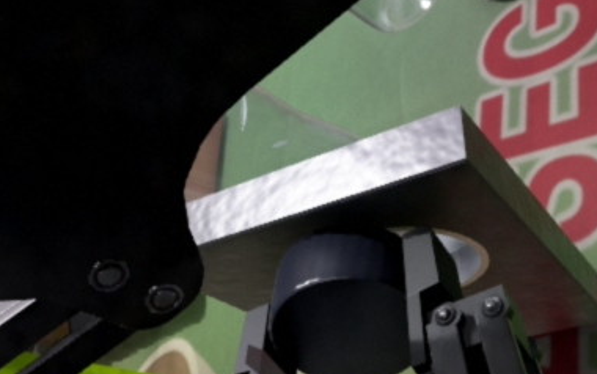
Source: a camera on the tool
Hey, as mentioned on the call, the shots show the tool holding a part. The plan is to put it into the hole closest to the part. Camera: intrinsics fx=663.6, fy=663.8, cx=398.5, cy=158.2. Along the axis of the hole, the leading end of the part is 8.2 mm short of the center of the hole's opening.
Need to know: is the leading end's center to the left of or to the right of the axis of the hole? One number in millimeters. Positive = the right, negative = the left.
-13
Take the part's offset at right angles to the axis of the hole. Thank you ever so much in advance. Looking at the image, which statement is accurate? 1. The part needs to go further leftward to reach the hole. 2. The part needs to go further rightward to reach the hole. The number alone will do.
2
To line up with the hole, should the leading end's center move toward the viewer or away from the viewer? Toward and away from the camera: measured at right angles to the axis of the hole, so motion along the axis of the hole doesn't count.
Away
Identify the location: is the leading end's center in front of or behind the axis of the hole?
In front
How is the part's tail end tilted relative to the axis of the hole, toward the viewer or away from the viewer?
Toward
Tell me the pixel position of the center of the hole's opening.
(400,267)
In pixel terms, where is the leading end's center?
(353,281)
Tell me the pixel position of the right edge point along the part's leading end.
(429,280)
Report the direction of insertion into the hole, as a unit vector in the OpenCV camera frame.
[-0.04, -0.84, 0.54]
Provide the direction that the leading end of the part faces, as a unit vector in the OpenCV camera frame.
[-0.02, -0.57, 0.82]
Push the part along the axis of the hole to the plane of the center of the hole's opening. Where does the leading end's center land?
(353,253)
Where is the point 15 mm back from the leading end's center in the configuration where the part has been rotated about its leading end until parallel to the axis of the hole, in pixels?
(353,337)
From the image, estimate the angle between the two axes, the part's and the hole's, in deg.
22°
